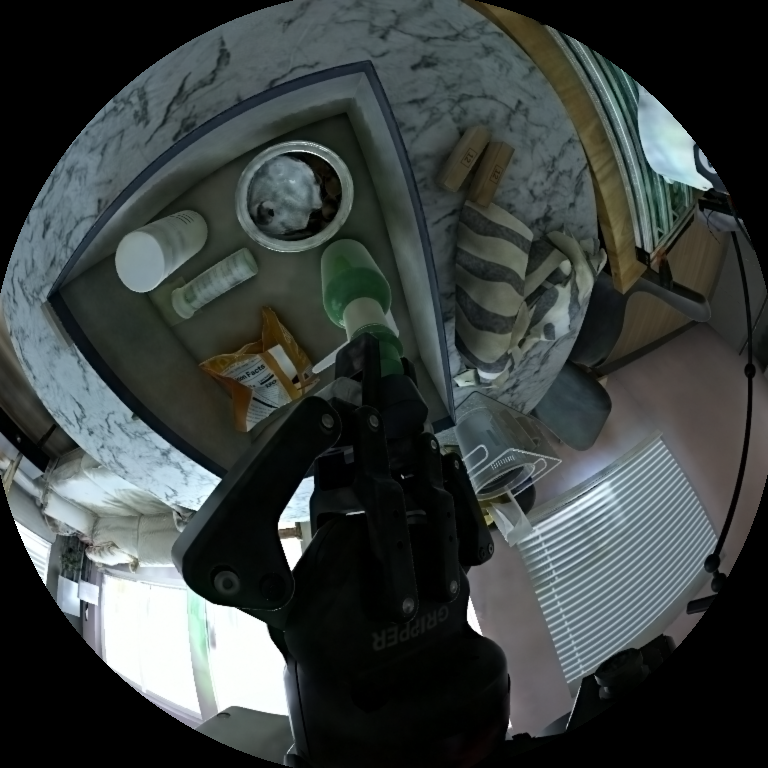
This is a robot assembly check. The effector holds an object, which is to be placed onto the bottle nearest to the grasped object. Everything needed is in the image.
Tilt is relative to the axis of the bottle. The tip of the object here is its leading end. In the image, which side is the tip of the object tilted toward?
Left

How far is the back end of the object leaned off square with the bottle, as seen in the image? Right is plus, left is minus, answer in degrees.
4°

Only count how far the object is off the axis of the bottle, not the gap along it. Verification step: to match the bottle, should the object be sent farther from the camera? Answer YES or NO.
YES
